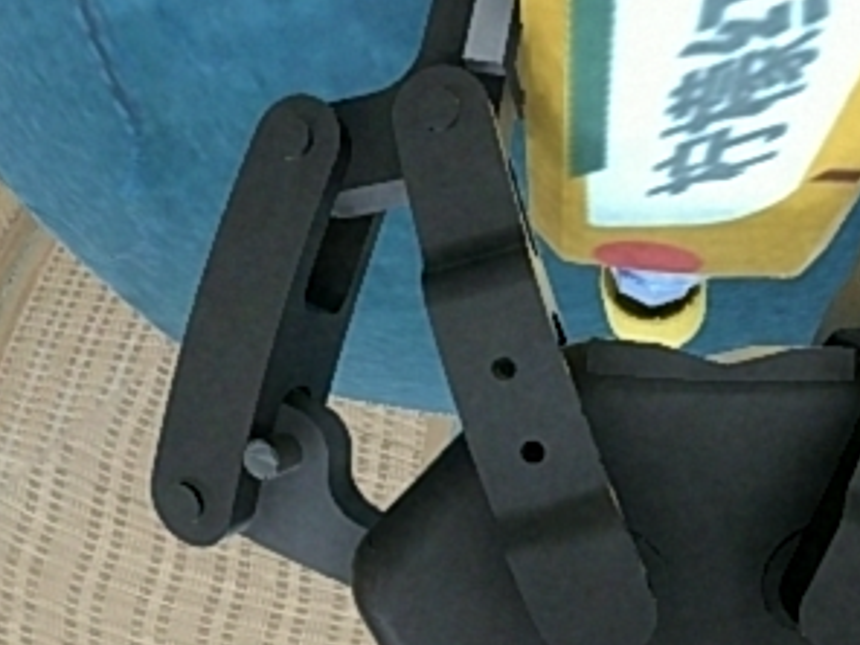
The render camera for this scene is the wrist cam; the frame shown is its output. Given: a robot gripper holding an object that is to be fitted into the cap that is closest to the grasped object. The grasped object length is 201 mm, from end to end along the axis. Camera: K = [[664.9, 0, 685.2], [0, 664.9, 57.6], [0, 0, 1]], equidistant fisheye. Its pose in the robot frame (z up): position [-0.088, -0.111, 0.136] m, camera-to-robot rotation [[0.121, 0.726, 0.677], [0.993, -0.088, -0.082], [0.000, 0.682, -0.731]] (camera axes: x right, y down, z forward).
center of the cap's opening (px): [652, 276]
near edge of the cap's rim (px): [656, 317]
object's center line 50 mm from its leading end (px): [680, 157]
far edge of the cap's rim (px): [649, 236]
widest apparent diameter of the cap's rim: 93 px
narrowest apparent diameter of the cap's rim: 79 px
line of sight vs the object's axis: 28°
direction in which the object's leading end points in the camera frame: [-0.15, 0.70, 0.70]
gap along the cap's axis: 5 mm
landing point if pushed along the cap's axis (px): [654, 274]
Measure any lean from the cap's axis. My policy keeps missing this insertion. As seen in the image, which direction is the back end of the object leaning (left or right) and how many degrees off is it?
Right, 8 degrees
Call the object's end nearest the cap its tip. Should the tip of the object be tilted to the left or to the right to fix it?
The tip should be tilted to the right.
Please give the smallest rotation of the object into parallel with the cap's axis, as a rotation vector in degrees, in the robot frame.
[0, -2, 9]
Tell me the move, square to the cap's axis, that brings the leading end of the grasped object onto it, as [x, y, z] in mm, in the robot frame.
[0.0, -0.3, 0.6]
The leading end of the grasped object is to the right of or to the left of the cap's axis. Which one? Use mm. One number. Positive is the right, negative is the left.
0
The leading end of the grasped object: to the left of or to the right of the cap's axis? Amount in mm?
0 mm
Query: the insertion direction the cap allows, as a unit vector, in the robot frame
[0.99, -0.12, 0.00]
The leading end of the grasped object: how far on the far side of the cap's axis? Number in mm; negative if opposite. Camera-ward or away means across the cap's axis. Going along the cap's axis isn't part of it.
1
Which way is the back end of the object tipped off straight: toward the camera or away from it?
The back end is tipped toward the camera.
